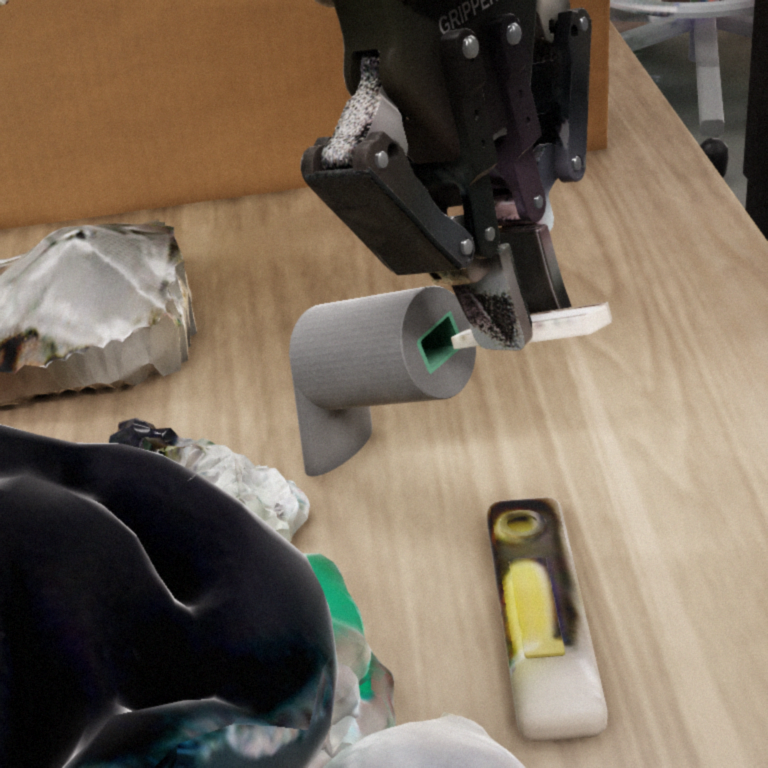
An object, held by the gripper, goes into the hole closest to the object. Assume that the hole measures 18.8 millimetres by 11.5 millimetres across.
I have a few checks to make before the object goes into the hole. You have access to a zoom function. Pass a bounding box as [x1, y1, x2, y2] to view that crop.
[370, 200, 600, 430]
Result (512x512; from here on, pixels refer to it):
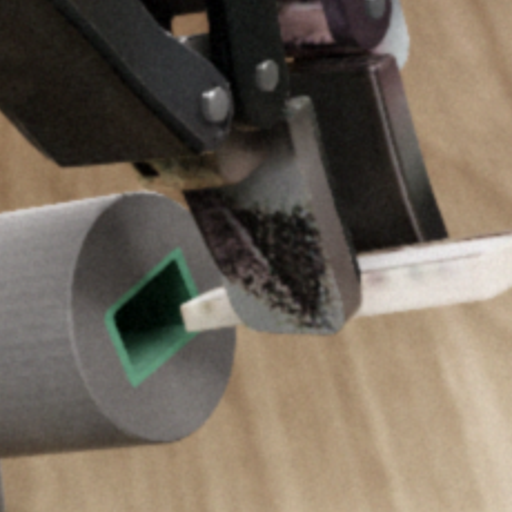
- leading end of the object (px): [203, 309]
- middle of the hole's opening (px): [156, 316]
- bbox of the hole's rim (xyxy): [109, 258, 201, 376]
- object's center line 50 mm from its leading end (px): [463, 271]
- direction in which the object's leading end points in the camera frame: [-0.73, 0.09, 0.68]
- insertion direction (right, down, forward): [-0.72, 0.08, 0.69]
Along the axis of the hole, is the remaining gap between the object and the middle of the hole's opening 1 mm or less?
no
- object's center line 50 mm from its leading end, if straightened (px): [463, 275]
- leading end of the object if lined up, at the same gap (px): [192, 312]
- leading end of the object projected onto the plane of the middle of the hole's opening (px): [167, 313]
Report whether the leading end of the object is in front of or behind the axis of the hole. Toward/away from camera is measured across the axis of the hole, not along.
behind
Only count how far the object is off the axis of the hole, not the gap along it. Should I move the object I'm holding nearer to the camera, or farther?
I should move it nearer.
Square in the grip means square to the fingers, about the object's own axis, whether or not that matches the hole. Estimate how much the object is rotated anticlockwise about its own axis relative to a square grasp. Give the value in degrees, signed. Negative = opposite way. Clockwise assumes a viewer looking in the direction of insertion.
-13
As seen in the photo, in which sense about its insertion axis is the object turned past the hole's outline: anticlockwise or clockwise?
clockwise
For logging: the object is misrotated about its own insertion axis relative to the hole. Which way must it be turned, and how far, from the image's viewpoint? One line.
counterclockwise 11 degrees
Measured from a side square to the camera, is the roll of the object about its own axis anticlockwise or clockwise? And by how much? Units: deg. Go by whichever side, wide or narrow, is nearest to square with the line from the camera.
anticlockwise, 11°
